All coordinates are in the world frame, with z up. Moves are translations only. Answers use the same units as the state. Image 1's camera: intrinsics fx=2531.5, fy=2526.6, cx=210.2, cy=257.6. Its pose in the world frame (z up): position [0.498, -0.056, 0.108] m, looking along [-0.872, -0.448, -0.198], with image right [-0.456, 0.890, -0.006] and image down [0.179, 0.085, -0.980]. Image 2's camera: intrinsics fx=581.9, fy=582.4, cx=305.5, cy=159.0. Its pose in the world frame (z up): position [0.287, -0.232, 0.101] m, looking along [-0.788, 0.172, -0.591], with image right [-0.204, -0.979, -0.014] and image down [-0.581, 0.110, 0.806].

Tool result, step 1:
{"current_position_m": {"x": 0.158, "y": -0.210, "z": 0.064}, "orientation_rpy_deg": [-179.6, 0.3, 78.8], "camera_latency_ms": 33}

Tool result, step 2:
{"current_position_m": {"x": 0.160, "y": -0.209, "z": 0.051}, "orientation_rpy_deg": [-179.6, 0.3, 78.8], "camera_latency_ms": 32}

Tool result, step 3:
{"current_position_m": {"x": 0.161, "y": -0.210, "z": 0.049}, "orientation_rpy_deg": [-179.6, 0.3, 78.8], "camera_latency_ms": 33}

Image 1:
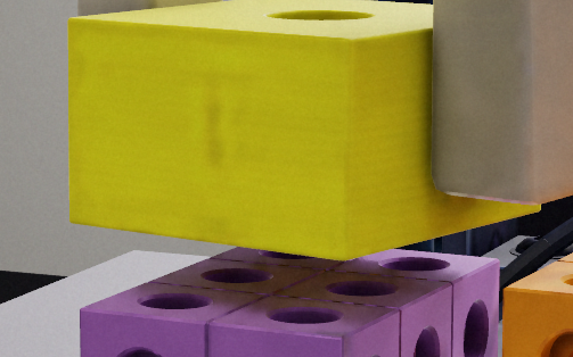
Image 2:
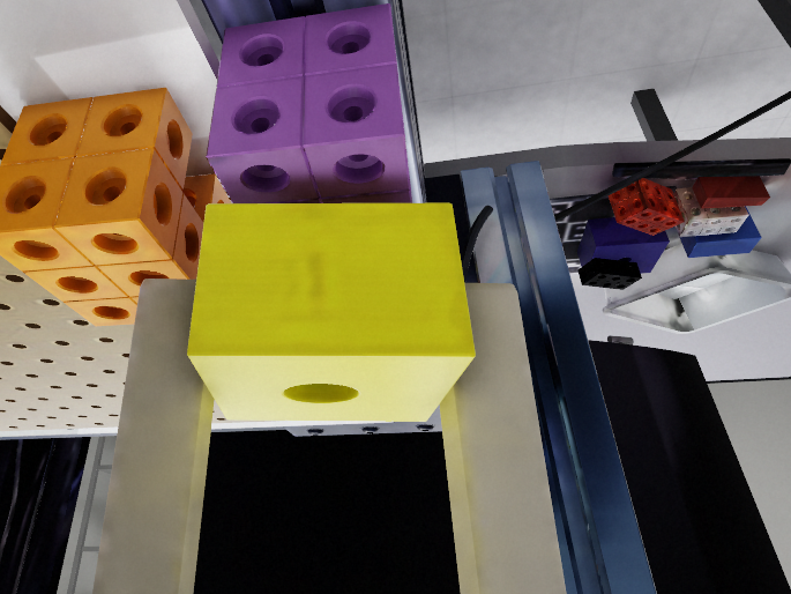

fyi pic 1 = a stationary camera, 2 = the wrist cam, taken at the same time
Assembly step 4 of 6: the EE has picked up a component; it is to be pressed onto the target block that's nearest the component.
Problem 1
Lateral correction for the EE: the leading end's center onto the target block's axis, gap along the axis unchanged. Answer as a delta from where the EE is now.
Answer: {"x": 0.002, "y": -0.001, "z": 0.000}
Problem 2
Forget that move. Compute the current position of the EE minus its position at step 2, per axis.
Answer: {"x": 0.001, "y": -0.001, "z": -0.002}
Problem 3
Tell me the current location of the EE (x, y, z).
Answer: {"x": 0.161, "y": -0.210, "z": 0.049}
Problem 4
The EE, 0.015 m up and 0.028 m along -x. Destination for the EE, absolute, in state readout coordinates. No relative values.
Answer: {"x": 0.133, "y": -0.210, "z": 0.064}
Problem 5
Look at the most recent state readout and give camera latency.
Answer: 33 ms
